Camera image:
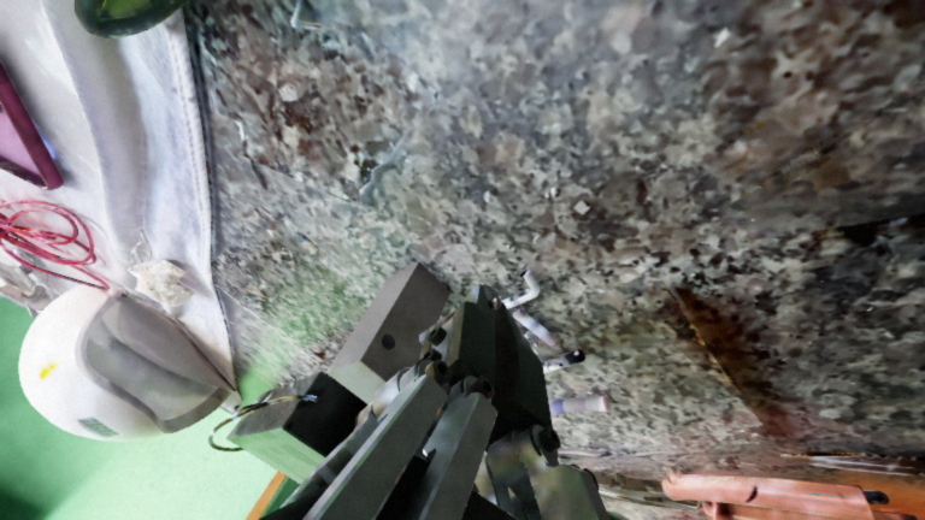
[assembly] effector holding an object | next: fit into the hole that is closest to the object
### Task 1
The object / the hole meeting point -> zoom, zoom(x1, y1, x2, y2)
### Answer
zoom(340, 280, 470, 410)
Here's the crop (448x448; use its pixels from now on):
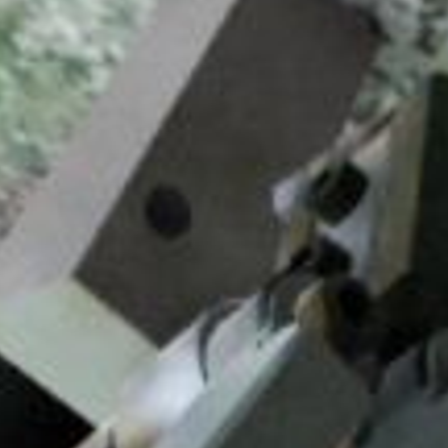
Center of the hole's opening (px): (168, 211)
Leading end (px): (291, 205)
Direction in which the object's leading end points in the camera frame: [-0.63, 0.51, 0.58]
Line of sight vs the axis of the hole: 38°
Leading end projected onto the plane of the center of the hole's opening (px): (213, 231)

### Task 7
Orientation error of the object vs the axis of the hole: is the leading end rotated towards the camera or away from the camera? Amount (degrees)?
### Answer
Hard to tell from this view: probably between 19° towards and 13° away. A closer look or another angle would help.

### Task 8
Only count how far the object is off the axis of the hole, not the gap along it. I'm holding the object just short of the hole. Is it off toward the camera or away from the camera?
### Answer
It's off away from the camera.

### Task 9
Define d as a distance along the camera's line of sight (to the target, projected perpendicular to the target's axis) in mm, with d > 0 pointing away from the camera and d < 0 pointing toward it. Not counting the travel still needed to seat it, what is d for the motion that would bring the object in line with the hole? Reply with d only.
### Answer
-7

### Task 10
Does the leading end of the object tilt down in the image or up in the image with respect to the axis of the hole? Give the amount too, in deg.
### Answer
Unclear from this view: probably between 7° up and 25° down. I'd look again from closer, or from another side.
